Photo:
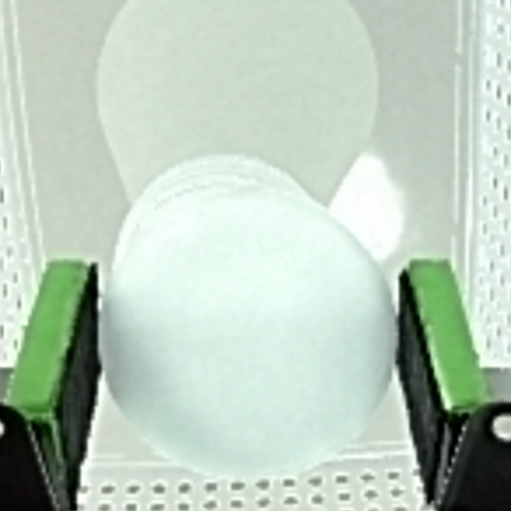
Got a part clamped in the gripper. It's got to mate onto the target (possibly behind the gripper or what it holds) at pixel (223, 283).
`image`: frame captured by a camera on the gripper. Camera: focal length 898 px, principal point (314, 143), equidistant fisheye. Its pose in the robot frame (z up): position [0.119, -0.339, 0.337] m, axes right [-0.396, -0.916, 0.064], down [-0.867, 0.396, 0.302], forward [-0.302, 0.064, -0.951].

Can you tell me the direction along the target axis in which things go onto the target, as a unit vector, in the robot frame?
[0.00, 0.00, -1.00]
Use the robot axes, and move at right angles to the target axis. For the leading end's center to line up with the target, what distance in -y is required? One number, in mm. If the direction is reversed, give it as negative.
-4.3
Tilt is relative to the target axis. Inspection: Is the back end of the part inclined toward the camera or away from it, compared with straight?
The back end is inclined 17° toward the camera.
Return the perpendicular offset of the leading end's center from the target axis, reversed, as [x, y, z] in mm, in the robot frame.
[2.7, 4.3, 0.0]
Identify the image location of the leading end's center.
(248, 326)
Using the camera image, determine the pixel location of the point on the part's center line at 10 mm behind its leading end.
(247, 337)
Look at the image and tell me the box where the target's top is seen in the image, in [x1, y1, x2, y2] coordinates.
[112, 178, 335, 377]
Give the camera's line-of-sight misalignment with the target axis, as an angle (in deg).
27°
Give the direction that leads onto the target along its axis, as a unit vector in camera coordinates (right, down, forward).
[-0.06, -0.30, 0.95]
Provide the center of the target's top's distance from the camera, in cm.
18.3 cm
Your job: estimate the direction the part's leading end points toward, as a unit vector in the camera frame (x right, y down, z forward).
[-0.07, 0.00, 1.00]
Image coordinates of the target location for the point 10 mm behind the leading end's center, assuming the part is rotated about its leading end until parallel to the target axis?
(248, 353)
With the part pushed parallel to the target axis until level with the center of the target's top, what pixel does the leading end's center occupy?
(248, 286)
